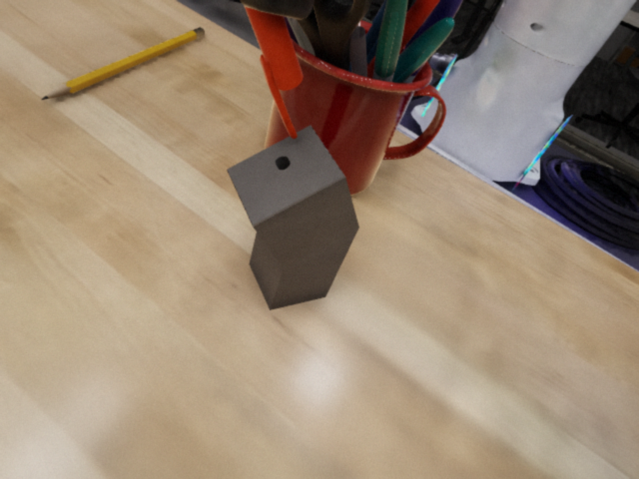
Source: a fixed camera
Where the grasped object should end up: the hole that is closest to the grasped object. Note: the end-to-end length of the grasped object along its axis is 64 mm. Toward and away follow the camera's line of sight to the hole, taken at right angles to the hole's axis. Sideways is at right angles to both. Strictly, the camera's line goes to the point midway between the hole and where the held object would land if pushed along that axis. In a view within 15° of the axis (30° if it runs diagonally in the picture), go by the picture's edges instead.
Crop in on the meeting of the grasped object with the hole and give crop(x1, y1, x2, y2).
crop(230, 90, 380, 240)
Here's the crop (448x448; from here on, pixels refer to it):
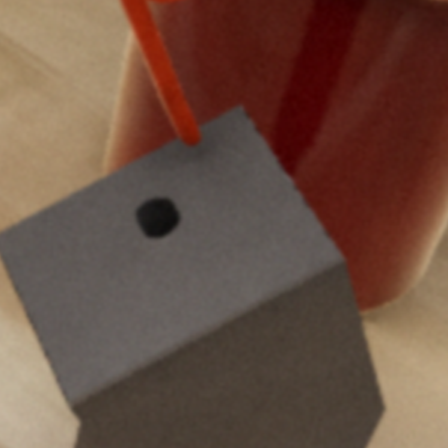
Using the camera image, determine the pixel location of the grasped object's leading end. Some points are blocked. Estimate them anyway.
[191, 140]
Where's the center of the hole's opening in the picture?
[158, 217]
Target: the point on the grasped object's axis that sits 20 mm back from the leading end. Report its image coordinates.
[140, 14]
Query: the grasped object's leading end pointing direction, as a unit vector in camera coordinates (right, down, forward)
[0.22, 0.47, 0.86]
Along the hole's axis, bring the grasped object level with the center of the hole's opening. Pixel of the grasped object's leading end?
[195, 149]
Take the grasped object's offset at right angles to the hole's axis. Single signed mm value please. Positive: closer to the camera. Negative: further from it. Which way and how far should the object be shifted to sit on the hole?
8
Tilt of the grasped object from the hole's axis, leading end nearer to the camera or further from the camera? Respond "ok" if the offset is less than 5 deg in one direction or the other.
ok
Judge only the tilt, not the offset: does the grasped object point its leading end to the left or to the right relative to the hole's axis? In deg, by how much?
0 deg
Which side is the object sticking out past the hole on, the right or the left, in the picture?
right
